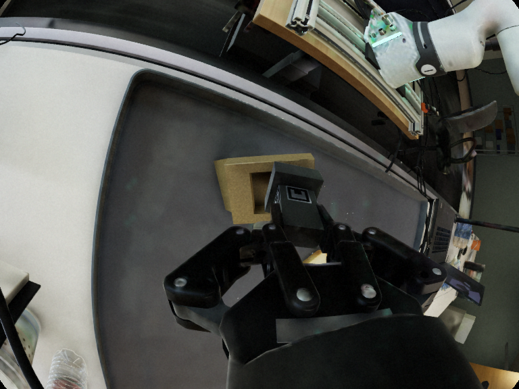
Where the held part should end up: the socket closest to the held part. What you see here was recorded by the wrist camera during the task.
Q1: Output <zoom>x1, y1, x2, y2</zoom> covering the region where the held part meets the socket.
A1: <zoom>220, 120, 370, 270</zoom>
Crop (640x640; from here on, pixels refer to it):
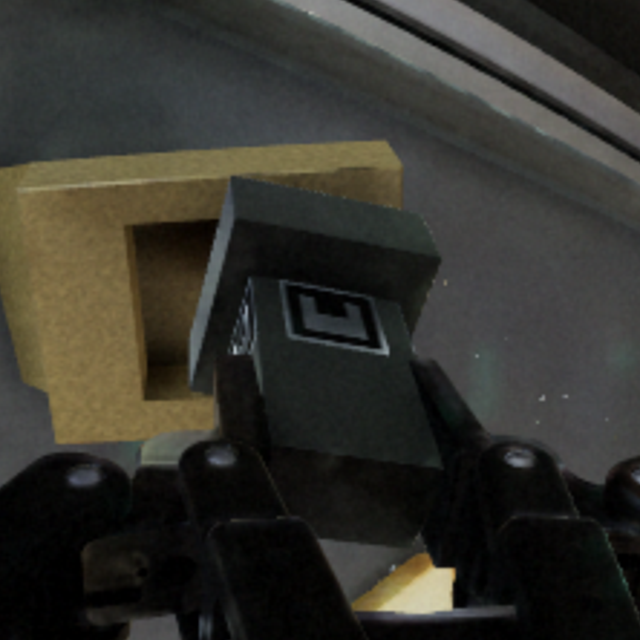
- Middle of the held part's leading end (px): (302, 278)
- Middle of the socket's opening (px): (231, 311)
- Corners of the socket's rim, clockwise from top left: (123, 224), (328, 212), (330, 391), (142, 402)
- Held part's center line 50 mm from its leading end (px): (332, 431)
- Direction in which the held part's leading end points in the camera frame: [0.02, -0.56, 0.83]
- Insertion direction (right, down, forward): [0.04, -0.43, 0.90]
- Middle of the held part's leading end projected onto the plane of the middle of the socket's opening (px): (300, 266)
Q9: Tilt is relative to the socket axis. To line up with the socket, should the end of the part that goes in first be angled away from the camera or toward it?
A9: away
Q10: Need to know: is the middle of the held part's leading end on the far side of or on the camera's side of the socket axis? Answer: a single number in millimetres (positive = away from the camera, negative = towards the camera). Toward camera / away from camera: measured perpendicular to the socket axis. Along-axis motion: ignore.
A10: -9
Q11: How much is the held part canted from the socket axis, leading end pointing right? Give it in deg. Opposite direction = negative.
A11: 0
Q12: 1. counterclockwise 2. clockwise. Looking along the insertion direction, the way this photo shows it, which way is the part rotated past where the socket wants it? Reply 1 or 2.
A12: 2
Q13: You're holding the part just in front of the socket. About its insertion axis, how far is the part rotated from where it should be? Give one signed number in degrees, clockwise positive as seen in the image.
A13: +16°
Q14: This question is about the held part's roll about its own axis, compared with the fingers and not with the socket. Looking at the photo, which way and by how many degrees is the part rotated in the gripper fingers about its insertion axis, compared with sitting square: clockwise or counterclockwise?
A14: clockwise, 10°
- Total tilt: 8°
